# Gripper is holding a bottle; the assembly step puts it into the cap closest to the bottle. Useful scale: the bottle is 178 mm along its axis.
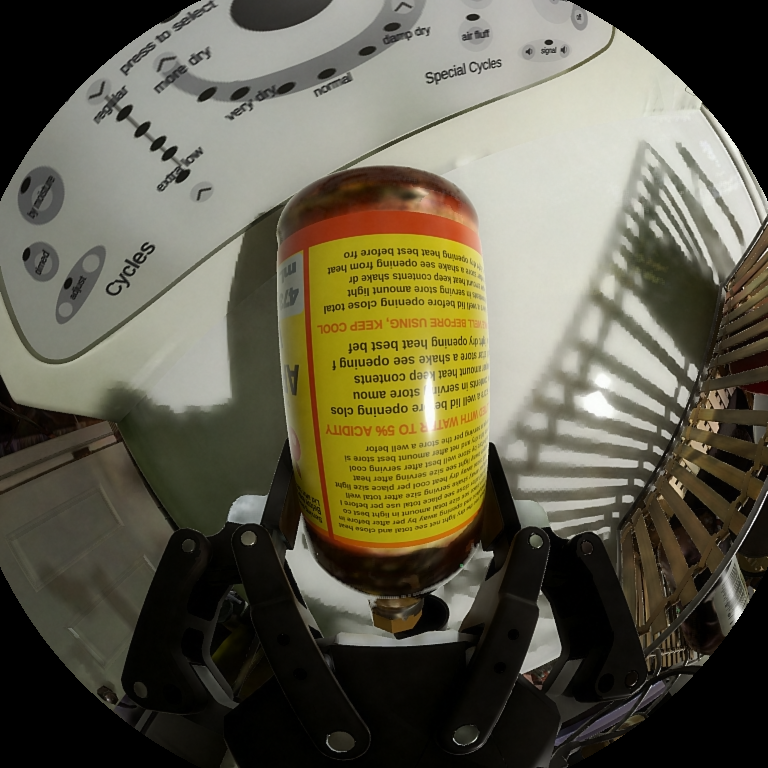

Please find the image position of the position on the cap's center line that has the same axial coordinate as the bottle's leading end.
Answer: [420, 606]
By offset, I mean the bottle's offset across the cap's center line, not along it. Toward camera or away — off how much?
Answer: 5 mm toward the camera.
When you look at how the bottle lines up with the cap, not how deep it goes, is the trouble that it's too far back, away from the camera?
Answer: No
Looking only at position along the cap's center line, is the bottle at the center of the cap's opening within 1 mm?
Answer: no
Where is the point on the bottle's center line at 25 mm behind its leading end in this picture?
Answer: [393, 582]
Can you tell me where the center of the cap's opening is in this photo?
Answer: [420, 613]
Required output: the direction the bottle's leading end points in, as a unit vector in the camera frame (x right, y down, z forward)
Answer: [0.05, 0.99, 0.13]
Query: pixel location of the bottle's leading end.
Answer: [395, 614]
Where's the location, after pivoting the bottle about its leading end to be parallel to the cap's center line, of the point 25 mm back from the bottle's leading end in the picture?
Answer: [392, 583]
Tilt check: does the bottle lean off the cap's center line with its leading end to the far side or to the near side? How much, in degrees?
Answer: 1° to the near side
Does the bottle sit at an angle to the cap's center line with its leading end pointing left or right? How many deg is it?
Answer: 1° left
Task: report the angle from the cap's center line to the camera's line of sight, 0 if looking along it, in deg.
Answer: 37
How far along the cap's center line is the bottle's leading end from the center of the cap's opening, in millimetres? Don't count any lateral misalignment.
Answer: 7 mm
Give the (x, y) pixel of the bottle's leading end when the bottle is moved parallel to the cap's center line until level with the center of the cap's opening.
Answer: [396, 621]
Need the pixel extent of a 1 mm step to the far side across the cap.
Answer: 1.4
